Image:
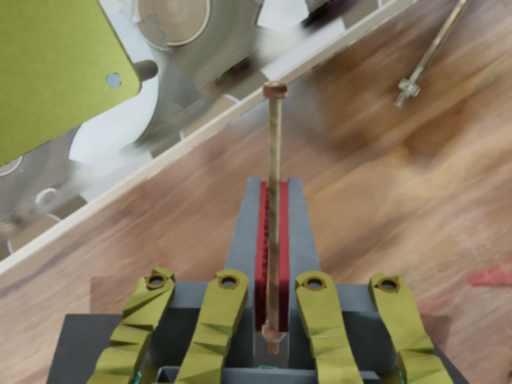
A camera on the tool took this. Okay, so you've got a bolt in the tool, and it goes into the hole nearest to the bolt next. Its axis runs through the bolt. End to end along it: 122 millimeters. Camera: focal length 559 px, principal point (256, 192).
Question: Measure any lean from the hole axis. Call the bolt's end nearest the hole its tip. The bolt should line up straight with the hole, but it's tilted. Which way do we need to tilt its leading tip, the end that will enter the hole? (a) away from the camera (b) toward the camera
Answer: b

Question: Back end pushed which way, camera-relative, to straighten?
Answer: Away from the camera.

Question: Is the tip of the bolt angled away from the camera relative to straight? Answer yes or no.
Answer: yes

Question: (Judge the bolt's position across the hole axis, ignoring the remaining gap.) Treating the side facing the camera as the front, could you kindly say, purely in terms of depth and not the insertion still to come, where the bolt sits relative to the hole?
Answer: In front of it

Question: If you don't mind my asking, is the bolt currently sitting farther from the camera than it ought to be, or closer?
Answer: closer

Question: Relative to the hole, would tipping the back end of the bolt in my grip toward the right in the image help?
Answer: Yes
